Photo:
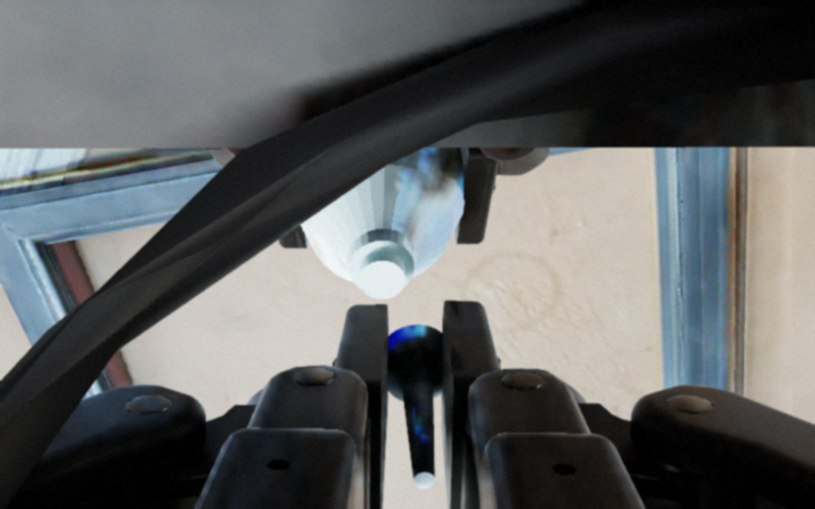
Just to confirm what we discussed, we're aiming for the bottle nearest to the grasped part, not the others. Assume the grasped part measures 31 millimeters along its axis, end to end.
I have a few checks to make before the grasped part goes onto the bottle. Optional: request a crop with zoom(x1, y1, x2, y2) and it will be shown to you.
zoom(200, 119, 590, 509)
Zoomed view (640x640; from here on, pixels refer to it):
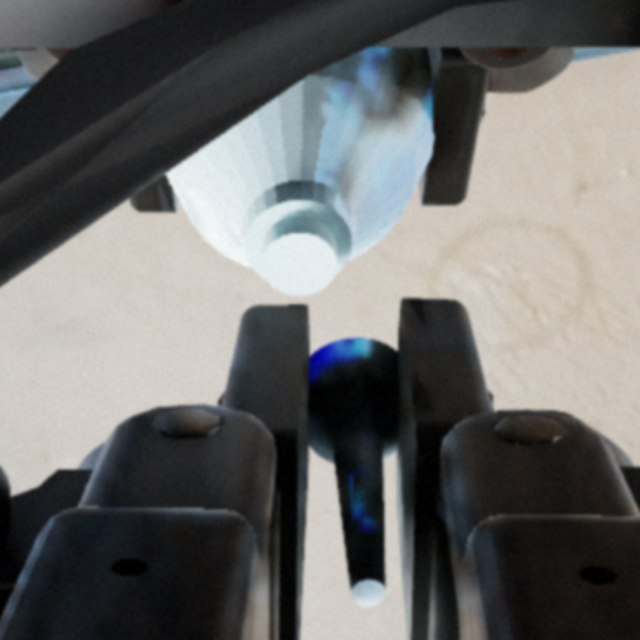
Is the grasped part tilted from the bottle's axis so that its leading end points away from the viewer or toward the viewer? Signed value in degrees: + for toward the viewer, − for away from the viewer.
-4
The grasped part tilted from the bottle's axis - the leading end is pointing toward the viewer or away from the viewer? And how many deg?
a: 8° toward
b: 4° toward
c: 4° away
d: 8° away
c
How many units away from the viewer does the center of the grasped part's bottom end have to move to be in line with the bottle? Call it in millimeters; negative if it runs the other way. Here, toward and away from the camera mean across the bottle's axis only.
1.8
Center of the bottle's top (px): [299, 264]
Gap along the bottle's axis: 27.2 mm
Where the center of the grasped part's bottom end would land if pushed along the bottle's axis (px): [344, 250]
